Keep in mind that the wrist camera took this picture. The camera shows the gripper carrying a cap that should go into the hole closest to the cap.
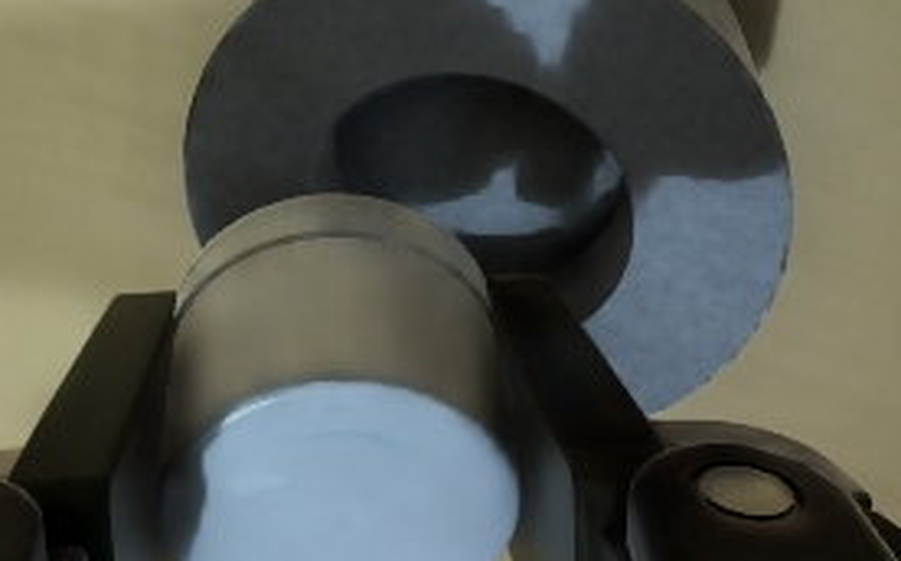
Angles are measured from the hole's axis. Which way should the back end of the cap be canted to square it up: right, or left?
It should be canted left.
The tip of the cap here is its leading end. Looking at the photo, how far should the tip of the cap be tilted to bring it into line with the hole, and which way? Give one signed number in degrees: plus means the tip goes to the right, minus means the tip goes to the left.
15.2°
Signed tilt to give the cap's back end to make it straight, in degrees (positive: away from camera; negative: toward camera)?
+4.1°
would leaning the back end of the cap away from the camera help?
yes
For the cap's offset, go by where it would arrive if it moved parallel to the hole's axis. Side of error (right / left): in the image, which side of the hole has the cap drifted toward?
Left
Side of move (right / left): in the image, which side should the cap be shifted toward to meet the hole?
Right
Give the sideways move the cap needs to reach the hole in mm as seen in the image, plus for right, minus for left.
+9.6 mm
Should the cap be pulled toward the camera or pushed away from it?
pulled
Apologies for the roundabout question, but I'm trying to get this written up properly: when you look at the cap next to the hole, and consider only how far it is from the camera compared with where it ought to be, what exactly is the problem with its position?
It's too far from the camera
